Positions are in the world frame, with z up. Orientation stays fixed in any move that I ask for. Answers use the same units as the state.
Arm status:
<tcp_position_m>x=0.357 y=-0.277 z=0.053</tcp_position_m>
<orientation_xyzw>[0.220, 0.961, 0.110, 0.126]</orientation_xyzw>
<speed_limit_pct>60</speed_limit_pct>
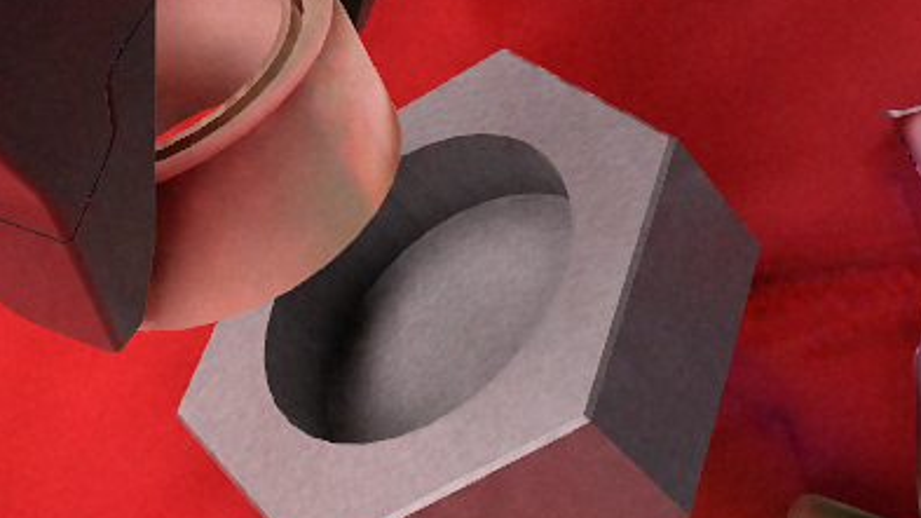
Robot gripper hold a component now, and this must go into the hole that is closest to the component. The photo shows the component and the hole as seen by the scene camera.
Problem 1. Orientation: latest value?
[0.220, 0.961, 0.110, 0.126]
